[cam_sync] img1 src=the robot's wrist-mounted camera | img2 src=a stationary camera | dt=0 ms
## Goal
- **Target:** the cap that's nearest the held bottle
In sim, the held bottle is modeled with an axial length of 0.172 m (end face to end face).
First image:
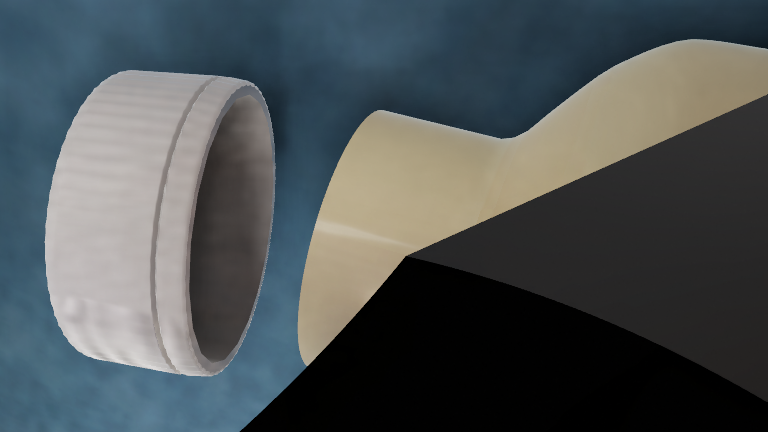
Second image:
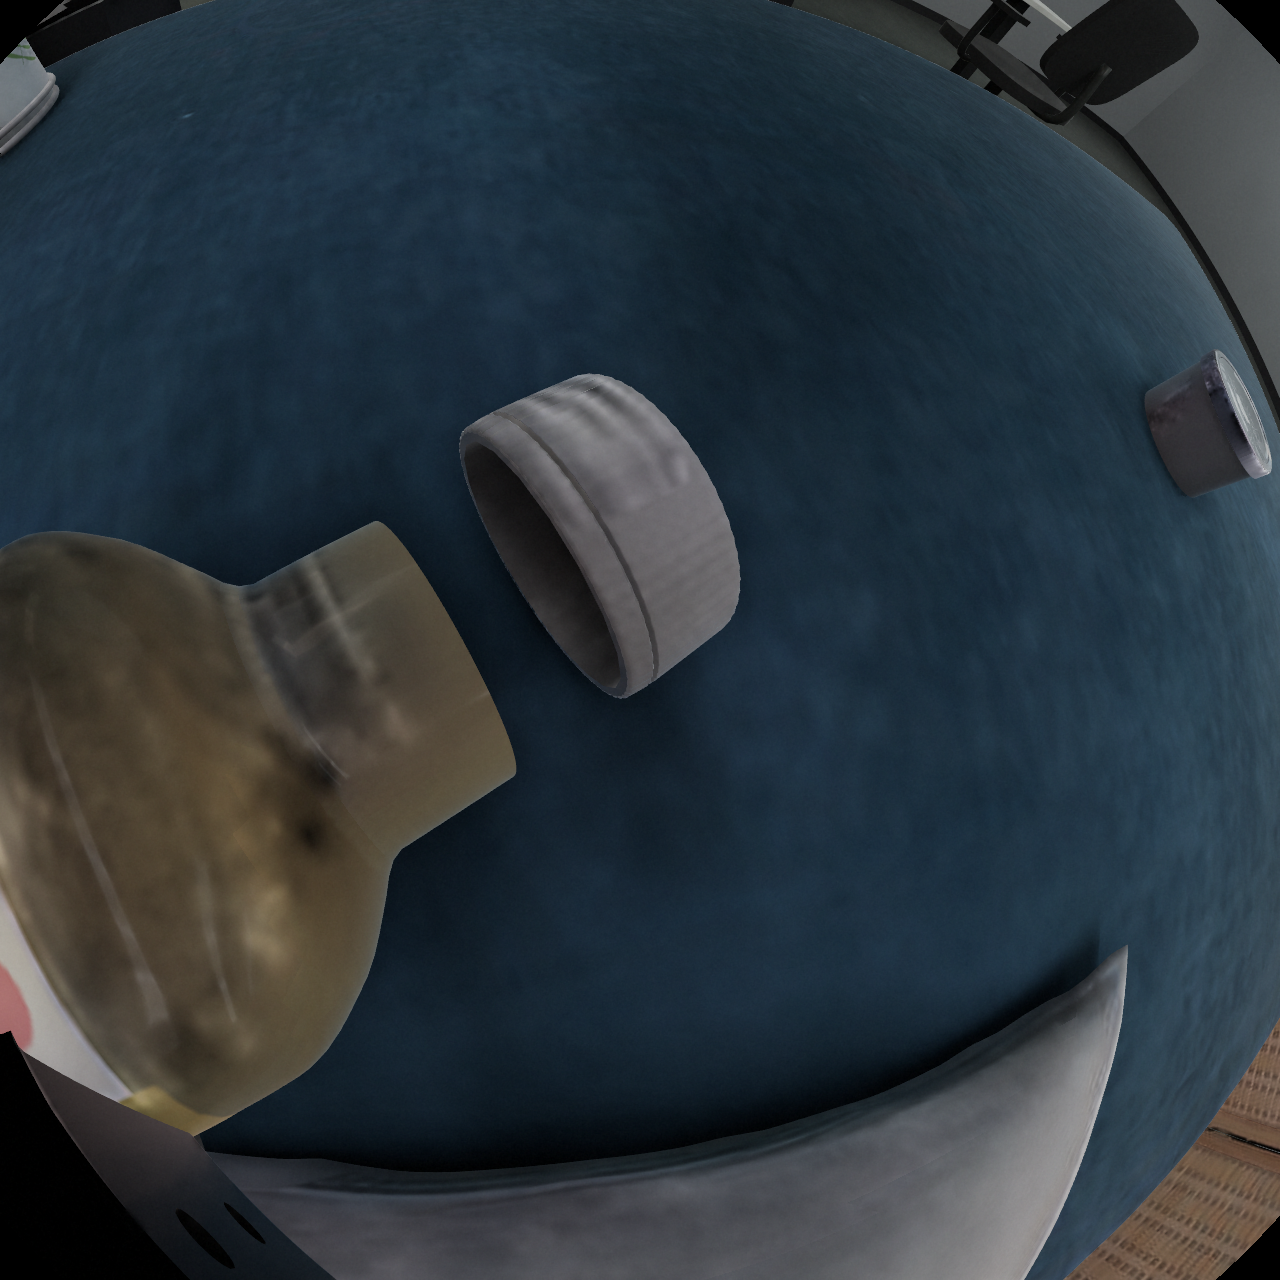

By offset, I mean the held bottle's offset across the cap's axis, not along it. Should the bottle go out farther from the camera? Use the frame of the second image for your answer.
Yes

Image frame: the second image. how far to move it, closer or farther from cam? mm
farther, 2.6 mm

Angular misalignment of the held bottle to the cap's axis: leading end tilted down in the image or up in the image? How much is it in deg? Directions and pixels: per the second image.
4° down

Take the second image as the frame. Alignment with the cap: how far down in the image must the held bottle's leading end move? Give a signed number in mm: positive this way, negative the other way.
-2.3

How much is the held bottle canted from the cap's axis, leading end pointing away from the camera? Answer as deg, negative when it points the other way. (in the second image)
10

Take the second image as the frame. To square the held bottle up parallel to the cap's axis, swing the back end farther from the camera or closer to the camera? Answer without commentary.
Farther

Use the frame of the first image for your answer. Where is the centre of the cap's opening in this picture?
(236, 229)

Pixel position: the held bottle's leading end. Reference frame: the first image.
(351, 239)

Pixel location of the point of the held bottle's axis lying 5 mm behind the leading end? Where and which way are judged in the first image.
(387, 249)

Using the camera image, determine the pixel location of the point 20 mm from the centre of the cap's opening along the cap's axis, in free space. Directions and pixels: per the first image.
(380, 246)

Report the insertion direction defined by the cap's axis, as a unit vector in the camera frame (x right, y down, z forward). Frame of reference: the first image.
[-0.99, -0.12, 0.12]

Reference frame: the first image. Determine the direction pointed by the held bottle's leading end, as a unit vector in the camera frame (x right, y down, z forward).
[-0.94, -0.26, 0.23]

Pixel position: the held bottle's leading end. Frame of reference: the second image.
(435, 653)

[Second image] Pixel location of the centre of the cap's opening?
(535, 568)

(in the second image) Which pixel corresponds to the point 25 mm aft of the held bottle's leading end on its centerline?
(259, 758)

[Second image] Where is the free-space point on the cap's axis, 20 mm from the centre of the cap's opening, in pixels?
(403, 652)

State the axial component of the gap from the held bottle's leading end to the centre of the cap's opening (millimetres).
16.6

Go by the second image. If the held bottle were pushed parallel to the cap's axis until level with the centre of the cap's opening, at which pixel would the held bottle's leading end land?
(548, 581)

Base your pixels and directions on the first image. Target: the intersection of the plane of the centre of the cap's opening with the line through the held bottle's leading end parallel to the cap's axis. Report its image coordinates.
(230, 224)
